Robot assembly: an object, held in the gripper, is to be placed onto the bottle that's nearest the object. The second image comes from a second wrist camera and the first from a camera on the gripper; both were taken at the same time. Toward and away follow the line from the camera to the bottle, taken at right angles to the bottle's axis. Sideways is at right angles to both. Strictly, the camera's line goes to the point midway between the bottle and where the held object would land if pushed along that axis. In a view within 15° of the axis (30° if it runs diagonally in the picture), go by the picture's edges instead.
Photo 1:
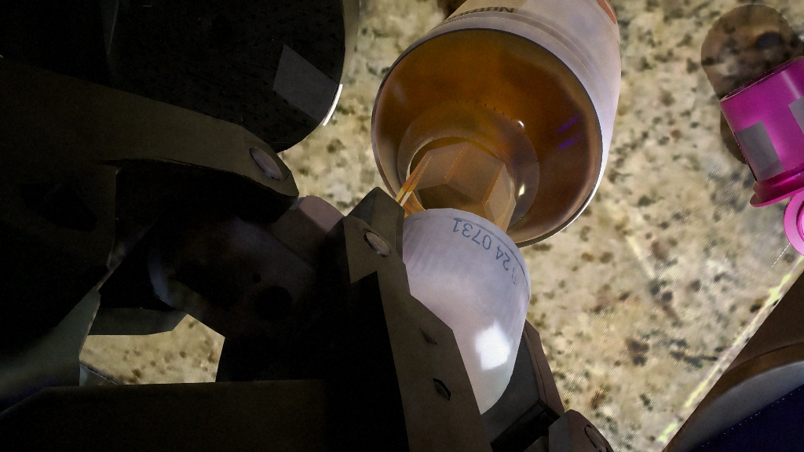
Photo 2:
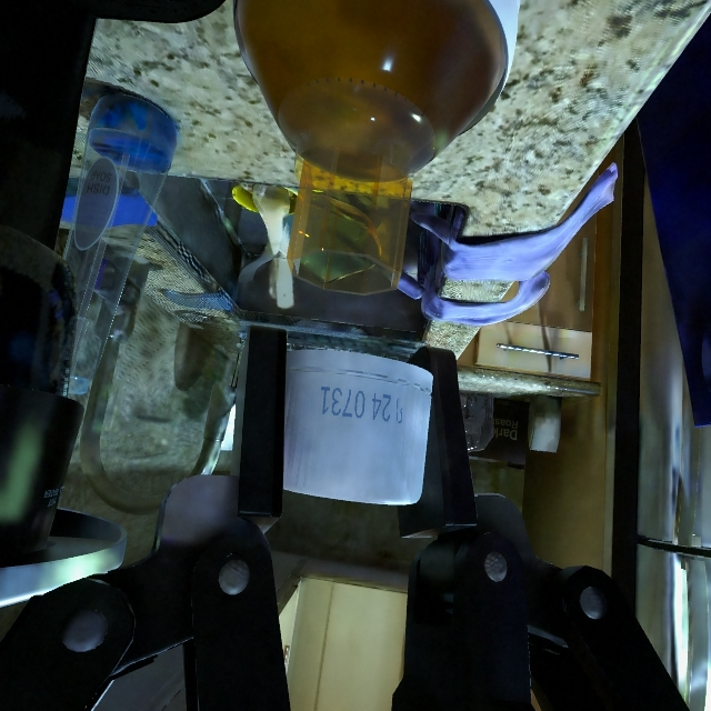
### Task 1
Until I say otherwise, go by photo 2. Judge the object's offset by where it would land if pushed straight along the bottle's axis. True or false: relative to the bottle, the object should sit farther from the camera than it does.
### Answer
True
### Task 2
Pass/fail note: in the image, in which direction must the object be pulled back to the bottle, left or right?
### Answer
Left
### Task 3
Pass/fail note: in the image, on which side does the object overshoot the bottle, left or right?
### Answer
Right
